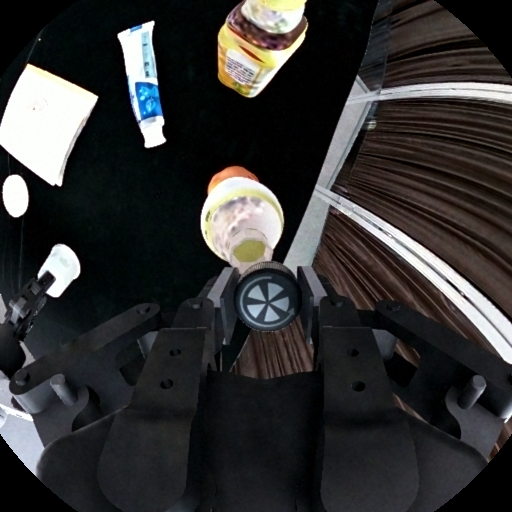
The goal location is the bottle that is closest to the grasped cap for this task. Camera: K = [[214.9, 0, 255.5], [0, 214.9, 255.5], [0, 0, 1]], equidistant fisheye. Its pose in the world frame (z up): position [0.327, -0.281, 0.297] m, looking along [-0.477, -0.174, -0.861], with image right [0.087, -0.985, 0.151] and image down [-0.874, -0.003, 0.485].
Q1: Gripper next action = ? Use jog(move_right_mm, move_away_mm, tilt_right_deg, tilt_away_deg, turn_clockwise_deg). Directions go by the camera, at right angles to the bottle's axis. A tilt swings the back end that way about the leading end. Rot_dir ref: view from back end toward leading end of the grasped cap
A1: jog(-3.7, -9.7, 7, 21, 0)
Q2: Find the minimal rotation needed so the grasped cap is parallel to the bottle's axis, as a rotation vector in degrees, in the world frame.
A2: [13, -18, 0]
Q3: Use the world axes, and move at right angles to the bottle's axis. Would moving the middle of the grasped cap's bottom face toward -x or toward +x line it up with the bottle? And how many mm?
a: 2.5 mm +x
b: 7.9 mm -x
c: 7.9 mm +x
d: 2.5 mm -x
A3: c
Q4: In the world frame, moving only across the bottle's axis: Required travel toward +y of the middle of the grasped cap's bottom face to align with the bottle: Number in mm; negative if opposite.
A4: +6.6
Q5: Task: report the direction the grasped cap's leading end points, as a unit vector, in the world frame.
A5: [-0.31, -0.23, -0.92]
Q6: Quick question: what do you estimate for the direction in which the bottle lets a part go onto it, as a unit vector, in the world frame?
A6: [0.00, 0.00, -1.00]
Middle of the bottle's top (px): [251, 257]
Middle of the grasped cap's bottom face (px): [268, 290]
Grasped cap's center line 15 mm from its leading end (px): [267, 302]
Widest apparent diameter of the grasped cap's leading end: 61 px
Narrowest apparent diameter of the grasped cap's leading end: 57 px
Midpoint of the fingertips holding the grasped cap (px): [268, 289]
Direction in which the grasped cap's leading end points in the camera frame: [0.06, -0.18, 0.98]
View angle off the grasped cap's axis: 20°
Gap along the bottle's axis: 20.9 mm
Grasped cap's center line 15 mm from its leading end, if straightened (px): [274, 310]
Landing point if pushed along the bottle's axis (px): [261, 269]
